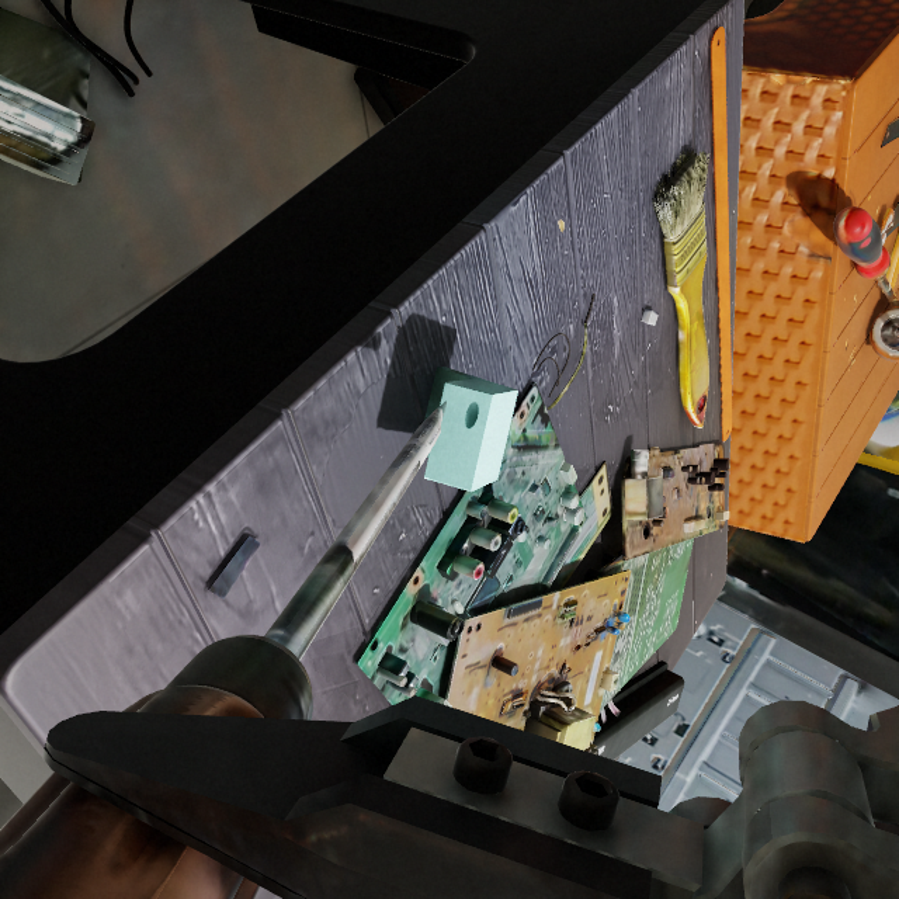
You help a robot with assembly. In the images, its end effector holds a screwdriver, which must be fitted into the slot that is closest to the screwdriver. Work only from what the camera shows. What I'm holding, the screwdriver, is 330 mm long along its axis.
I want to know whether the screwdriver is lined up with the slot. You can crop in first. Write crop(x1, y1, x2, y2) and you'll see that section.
crop(370, 330, 520, 480)
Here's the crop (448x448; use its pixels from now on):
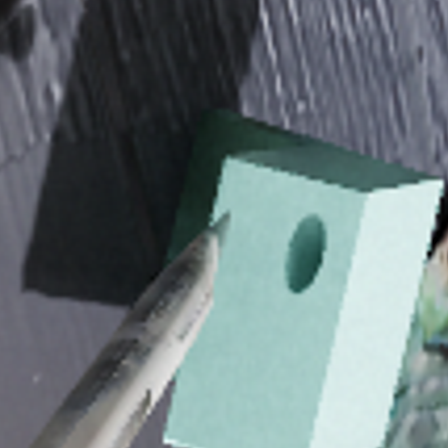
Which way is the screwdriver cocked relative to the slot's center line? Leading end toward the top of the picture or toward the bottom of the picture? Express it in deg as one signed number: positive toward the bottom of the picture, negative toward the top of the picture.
-10
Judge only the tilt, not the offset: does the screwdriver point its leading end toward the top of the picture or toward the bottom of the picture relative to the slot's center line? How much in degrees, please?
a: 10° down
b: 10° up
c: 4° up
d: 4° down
b
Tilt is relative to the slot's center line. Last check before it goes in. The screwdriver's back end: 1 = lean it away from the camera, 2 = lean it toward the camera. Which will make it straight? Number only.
1
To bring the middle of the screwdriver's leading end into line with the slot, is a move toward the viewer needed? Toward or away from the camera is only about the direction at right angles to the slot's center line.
yes
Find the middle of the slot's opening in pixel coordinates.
(304, 254)
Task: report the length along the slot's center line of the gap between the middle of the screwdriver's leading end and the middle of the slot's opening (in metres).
0.011
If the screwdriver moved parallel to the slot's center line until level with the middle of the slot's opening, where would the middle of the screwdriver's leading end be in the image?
(252, 229)
